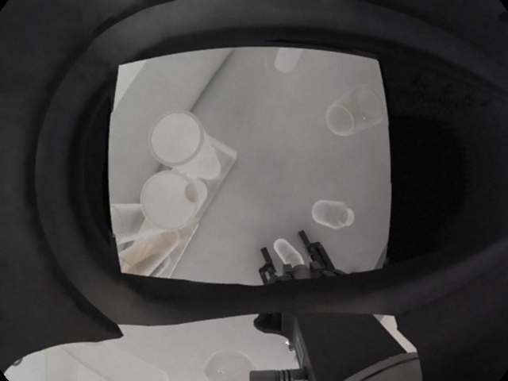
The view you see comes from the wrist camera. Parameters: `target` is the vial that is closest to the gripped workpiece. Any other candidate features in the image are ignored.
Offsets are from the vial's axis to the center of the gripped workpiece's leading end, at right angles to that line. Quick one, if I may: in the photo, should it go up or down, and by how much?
Up, 3.5 mm
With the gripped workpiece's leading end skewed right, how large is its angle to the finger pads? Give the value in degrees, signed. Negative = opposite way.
0
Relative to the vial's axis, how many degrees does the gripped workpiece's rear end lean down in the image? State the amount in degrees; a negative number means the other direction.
3
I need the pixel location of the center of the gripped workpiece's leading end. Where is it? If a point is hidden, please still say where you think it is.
(299, 273)
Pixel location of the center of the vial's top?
(297, 264)
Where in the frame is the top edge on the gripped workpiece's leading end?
(300, 263)
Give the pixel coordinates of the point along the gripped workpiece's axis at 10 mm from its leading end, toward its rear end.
(301, 277)
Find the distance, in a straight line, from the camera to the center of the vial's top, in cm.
23.2 cm
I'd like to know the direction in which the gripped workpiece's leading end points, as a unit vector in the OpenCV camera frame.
[0.00, -0.06, 1.00]
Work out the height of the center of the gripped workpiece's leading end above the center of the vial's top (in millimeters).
15.7 mm
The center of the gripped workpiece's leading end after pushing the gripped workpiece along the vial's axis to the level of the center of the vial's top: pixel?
(295, 267)
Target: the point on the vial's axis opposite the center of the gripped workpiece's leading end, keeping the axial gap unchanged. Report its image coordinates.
(301, 269)
